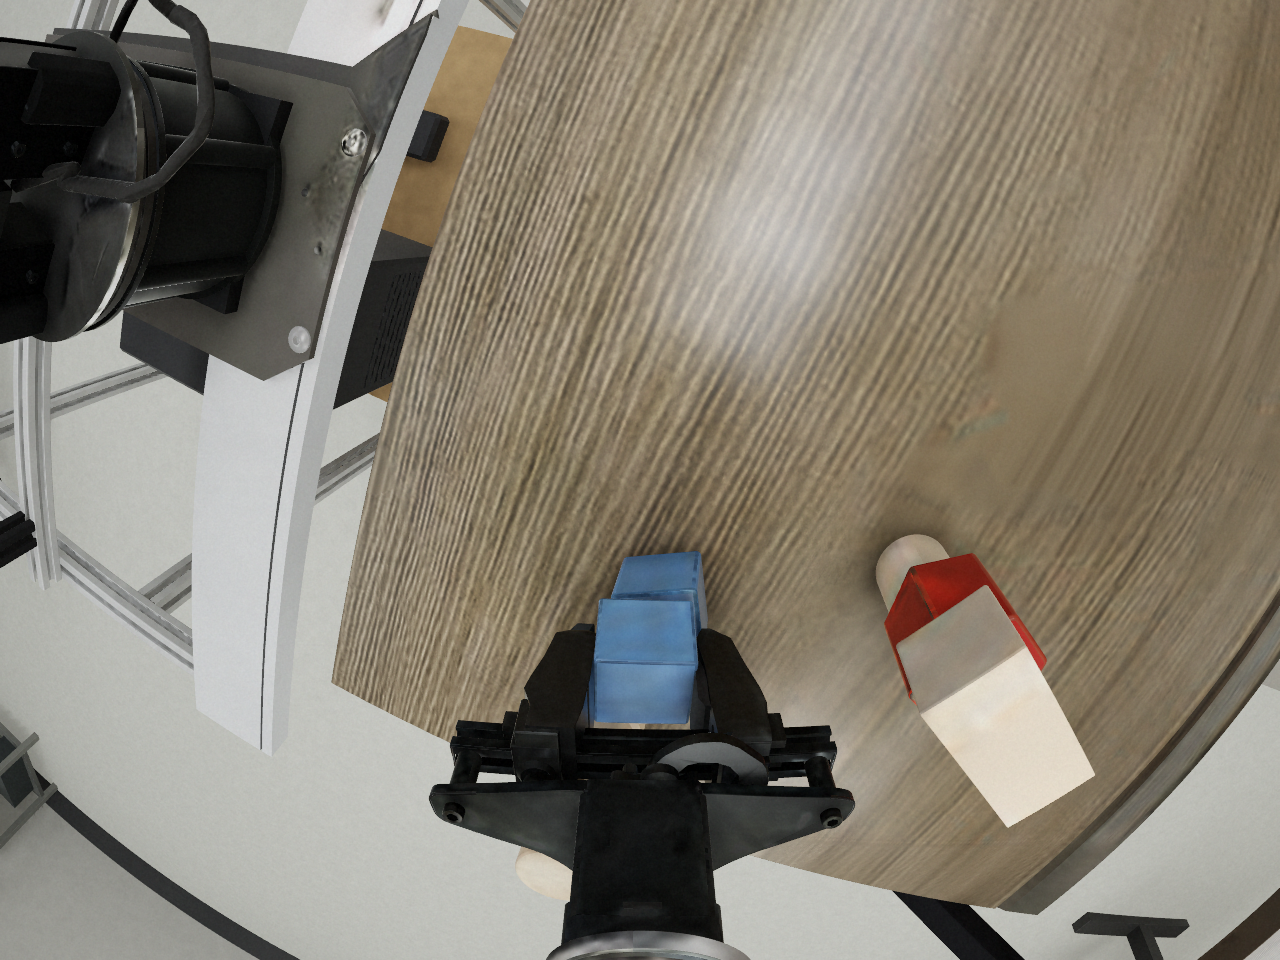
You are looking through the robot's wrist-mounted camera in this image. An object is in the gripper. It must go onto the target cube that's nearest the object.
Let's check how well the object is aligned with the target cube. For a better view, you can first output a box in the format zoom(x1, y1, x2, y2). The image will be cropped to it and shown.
zoom(530, 530, 730, 730)
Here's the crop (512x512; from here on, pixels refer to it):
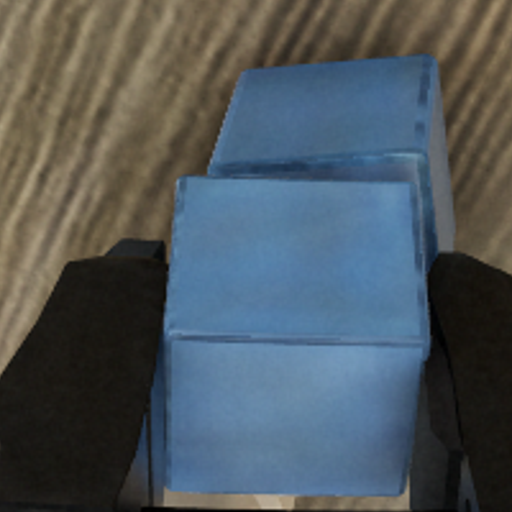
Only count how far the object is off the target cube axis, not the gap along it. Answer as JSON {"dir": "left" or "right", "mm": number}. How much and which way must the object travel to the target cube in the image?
{"dir": "right", "mm": 5}
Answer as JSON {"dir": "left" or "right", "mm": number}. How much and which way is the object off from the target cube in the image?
{"dir": "left", "mm": 5}
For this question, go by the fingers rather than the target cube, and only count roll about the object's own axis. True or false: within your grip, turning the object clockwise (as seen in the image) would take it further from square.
True
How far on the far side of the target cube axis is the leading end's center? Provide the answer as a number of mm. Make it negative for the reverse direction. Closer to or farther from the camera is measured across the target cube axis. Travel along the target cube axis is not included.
-3
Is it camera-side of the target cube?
Yes.
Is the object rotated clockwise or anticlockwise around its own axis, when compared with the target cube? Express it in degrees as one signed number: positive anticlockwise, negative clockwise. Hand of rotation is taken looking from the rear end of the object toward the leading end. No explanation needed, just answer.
-12
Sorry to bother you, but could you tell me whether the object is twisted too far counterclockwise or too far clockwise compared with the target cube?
Clockwise
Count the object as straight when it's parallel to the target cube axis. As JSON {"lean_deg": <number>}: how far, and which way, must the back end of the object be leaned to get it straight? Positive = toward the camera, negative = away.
{"lean_deg": 10}
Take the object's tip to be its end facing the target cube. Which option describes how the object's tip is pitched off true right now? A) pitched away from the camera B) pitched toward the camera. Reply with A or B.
B
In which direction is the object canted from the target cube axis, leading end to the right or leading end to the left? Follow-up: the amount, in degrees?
left, 9°
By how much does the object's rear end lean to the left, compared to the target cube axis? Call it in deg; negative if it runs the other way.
-9
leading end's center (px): (292, 261)
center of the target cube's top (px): (329, 259)
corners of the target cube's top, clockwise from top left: (202, 166), (426, 151), (451, 346), (240, 356)
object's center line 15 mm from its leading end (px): (291, 348)
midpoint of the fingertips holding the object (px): (292, 324)
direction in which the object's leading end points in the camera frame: [0.01, -0.53, 0.85]
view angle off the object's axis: 45°
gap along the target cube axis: 7 mm
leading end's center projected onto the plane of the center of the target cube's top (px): (298, 231)
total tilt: 13°
